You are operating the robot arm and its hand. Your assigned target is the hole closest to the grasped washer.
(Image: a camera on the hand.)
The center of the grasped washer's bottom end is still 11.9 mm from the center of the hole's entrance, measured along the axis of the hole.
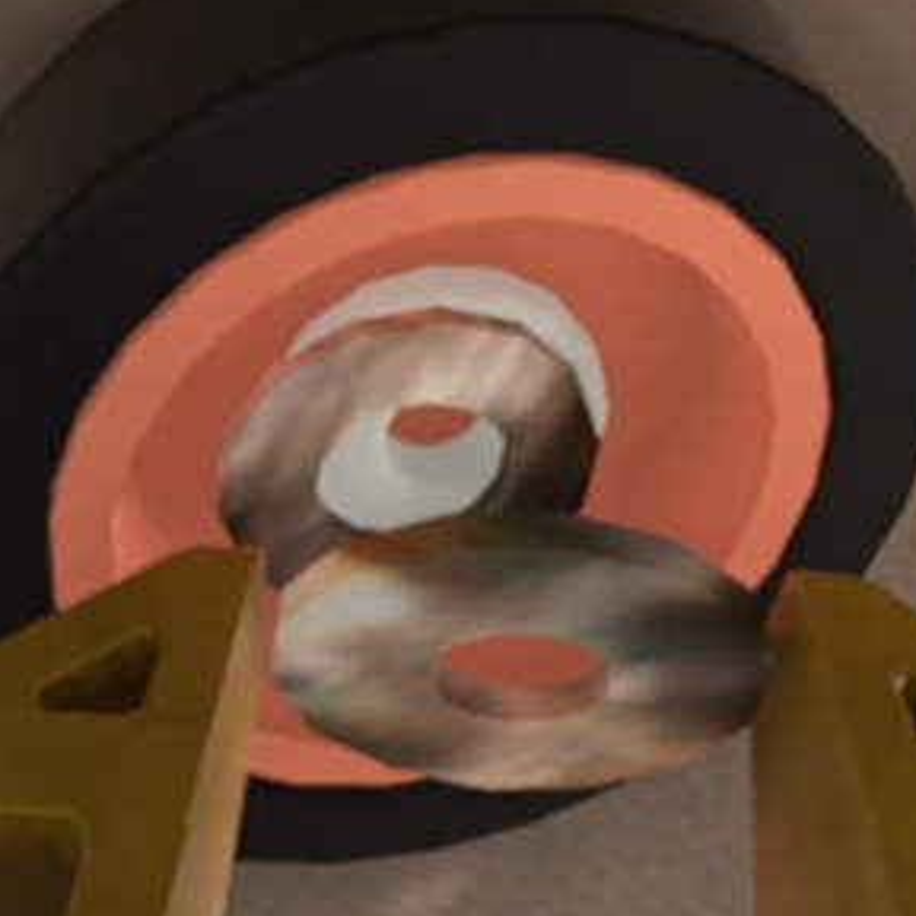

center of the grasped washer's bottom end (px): x=522, y=643
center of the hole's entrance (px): x=455, y=501
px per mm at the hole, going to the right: 15.4
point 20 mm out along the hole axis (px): x=521, y=739
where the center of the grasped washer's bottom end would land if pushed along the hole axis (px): x=484, y=511
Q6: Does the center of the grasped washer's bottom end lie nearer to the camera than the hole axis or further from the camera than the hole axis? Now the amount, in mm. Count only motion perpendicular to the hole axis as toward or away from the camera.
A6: further, 2 mm
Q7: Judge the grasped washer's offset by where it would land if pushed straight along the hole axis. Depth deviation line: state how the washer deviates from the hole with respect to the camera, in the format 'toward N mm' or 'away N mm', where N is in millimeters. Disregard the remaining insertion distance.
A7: away 2 mm
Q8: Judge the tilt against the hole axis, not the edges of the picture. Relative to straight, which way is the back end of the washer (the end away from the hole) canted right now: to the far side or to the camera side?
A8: Far side
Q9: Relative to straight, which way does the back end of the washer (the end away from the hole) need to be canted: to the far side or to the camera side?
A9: Camera side
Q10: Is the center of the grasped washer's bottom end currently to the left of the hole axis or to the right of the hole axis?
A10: right
